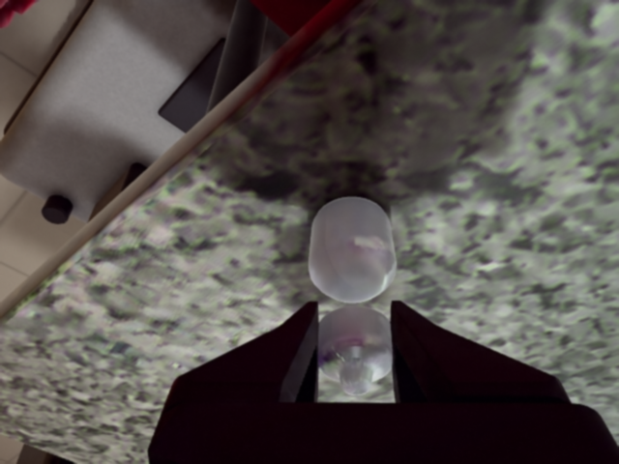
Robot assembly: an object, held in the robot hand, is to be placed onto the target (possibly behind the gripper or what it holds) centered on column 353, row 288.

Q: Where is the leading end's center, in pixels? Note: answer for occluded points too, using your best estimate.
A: [354, 328]
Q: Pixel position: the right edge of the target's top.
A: [379, 287]
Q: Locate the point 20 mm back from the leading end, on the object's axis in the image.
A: [356, 386]
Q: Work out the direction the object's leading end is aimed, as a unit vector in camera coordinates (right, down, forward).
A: [0.03, -0.69, 0.72]
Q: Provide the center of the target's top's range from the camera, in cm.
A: 19.3 cm
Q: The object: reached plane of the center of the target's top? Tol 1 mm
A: no
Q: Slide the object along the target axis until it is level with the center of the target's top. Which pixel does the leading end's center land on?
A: [352, 285]
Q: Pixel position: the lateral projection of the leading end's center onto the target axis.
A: [354, 331]
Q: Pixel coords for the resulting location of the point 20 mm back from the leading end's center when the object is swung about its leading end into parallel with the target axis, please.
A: [356, 386]
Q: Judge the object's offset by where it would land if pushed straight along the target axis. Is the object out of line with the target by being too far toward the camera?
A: Yes
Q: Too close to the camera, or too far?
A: Too close.
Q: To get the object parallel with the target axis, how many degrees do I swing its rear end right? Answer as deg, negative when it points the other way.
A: 0
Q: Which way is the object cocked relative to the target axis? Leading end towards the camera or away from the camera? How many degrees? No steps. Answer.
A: away, 1°
